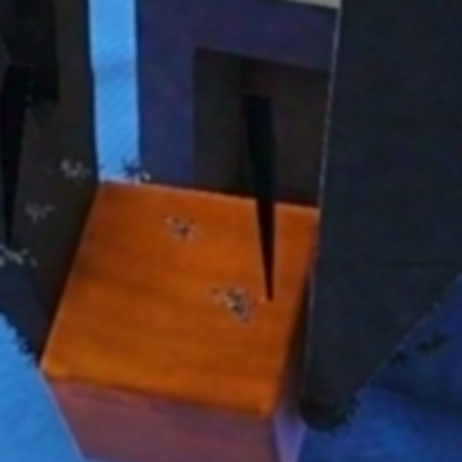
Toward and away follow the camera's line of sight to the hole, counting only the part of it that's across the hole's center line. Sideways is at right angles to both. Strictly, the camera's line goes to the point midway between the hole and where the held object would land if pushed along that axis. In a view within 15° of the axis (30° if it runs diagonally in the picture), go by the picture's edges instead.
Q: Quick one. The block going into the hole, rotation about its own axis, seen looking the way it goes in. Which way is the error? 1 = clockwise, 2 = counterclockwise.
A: 1
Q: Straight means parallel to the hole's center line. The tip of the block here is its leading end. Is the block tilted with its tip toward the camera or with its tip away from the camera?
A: It's tilted 19° with its tip toward the camera.
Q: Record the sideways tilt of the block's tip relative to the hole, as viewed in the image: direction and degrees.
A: Left, 20°
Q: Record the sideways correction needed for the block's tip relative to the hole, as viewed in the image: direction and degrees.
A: Right, 20°
